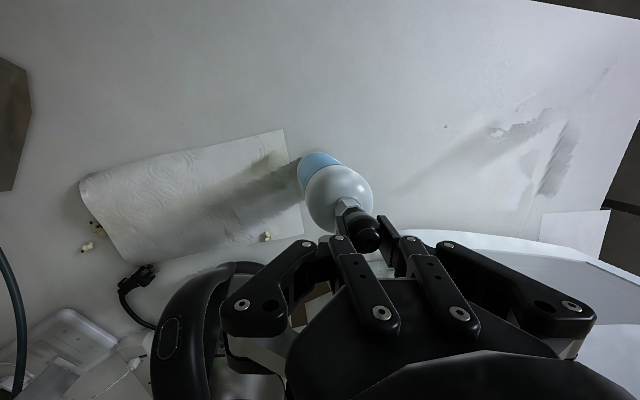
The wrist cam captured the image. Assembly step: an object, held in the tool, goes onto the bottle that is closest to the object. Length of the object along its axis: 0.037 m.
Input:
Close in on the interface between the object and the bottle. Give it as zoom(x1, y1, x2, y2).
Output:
zoom(310, 170, 420, 280)
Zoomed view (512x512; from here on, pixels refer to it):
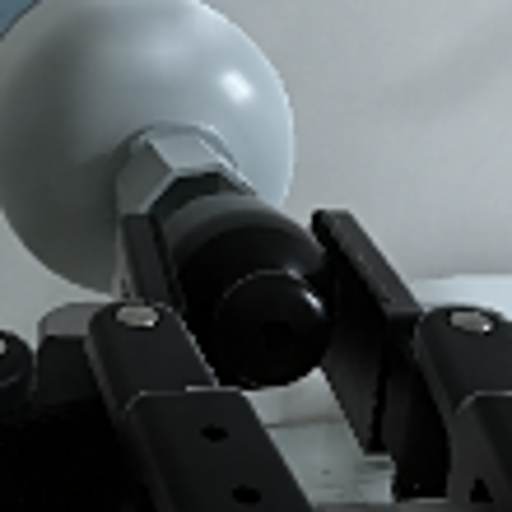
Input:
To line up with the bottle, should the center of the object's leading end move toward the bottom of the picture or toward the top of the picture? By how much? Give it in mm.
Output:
6.3 mm up
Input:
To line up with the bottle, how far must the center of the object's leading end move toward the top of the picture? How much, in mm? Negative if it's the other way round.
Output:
+6.3
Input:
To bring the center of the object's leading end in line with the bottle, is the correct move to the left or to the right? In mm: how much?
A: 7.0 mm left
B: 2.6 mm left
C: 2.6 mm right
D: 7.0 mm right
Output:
B
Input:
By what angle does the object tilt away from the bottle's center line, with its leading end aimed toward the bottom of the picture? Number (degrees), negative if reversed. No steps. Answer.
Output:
+12.8
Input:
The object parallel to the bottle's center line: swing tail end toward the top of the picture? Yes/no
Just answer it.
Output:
No
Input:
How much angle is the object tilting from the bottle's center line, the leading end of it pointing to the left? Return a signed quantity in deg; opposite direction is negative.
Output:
-8.2
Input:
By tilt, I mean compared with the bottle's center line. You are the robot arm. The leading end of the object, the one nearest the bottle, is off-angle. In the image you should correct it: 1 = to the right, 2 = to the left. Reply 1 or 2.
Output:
2
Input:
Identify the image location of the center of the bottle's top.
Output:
(199, 223)
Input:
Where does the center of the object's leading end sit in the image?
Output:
(225, 273)
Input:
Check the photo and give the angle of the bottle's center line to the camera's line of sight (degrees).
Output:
29.0
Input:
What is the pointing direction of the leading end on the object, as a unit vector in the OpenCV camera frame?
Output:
[-0.02, -0.10, 1.00]
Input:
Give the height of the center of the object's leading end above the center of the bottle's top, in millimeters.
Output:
7.3
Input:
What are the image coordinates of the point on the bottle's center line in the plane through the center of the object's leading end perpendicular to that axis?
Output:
(212, 240)
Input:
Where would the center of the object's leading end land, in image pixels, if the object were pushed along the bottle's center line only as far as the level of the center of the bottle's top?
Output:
(211, 255)
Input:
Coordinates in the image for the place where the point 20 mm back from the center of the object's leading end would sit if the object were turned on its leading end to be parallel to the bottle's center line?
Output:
(268, 331)
